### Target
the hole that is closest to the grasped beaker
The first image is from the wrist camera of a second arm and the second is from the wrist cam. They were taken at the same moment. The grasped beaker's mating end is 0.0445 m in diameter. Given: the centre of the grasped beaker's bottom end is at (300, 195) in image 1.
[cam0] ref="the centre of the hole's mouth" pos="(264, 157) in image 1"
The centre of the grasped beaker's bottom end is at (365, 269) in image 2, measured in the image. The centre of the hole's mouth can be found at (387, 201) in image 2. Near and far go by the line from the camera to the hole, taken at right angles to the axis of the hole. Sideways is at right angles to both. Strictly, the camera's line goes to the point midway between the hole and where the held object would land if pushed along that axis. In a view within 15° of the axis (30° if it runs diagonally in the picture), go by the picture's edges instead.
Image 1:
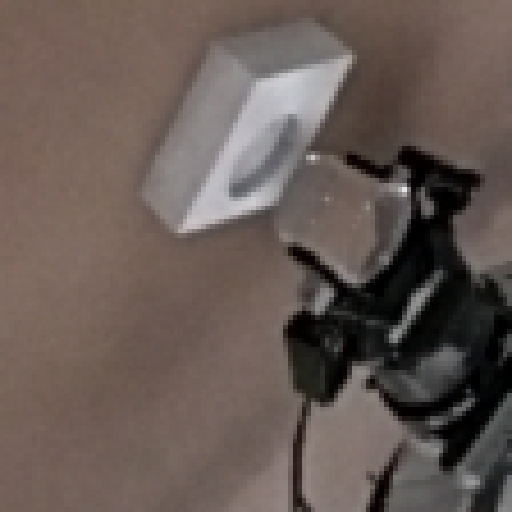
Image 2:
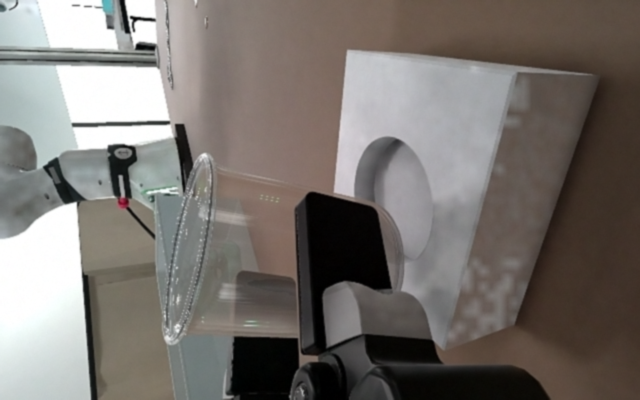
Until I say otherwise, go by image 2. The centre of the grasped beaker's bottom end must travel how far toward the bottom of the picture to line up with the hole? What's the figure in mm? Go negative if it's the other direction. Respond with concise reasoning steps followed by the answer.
Leading end at (365, 269), hole at (387, 201)
Gap along the axis ≈ 21.2 mm
Pushed straight in, it lands at (416, 257)
Its miss has a component of 60.4 px toward the bottom of the picture
Scale that way ≈ 2.72 px/mm
Offset = 60.4 / 2.72 = 22.2 mm
So: -22.2
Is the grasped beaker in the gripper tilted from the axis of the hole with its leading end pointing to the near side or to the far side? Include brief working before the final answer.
If it were straight, the grasped beaker would be seen about 60° from end-on
It's seen about 55° from end-on
Its tail end leans 60 - 55 = 5° to the near side, so its leading end points to the far side
So: Far side
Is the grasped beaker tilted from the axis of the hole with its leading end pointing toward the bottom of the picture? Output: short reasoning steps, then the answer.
Leading end at (365, 269)
50 mm back along its center line: (215, 249)
If it were straight, that would be at (212, 304)
The difference has a component of 54.0 px toward the top of the picture
At about 3.68 px/mm, that's 54.0 / 3.68 = 14.7 mm
Its tail end leans asin(14.7 / 50) = 17° that way, so its leading end points toward the bottom of the picture
So: Yes
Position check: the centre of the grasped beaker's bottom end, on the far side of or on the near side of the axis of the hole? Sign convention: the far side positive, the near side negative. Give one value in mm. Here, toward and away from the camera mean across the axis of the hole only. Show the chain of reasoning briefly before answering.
Image 2: leading end at (365, 269), hole at (387, 201)
Image 1: leading end at (300, 195), hole at (264, 157)
Let g be the gap along the axis, d the offset away from image 2's camera, and s the offset downward in image 2
s ≈ 22.2 mm
In image 2 it looks 10.3 mm out along the axis: 0.82 g + 0.58 d - 0.05 s = 10.3
In image 1 it looks 0.8 mm across the axis (down is positive): 0.9 d + 0.44 s = 0.8
Solving: g = 21.0 mm, d = -10.0 mm
So: -10.0
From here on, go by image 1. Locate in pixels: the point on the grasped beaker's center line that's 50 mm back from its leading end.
(366, 229)
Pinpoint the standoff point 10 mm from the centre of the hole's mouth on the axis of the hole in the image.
(275, 168)
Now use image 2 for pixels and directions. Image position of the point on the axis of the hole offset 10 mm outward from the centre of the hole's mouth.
(365, 204)
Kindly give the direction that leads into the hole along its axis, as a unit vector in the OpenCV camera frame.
[0.90, -0.12, 0.43]
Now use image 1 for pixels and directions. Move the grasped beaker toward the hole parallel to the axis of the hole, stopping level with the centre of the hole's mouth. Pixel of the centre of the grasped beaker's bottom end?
(276, 171)
